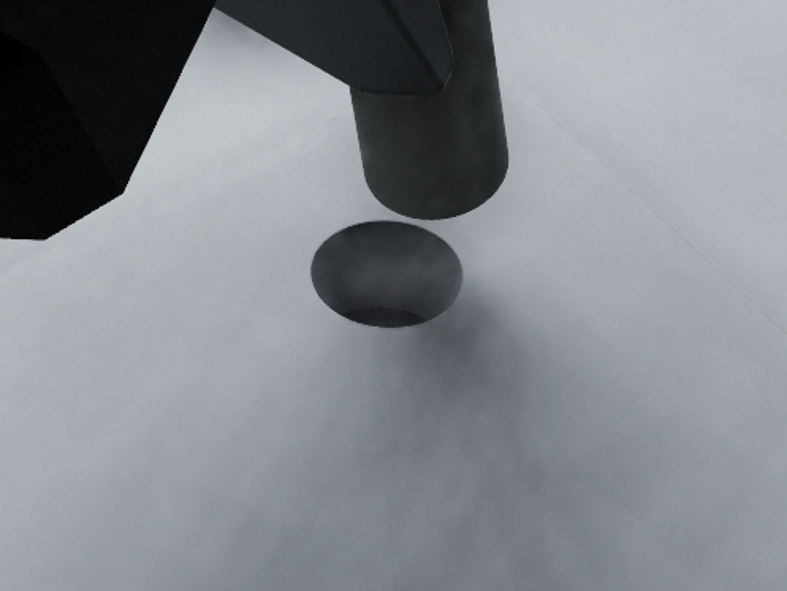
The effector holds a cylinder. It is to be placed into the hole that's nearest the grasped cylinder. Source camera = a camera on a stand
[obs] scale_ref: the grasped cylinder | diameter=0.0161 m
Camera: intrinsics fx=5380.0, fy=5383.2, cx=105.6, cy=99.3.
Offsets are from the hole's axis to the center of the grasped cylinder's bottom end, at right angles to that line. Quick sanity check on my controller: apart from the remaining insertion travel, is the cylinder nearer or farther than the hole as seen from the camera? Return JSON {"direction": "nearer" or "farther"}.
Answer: {"direction": "farther"}
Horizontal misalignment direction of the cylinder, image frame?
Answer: right
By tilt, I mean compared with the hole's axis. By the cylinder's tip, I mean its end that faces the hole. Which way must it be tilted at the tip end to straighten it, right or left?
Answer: left
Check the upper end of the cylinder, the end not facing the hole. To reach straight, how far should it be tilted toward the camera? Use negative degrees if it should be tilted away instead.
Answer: -9°
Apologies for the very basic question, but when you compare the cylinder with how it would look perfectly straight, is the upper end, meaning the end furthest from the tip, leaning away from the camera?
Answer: No
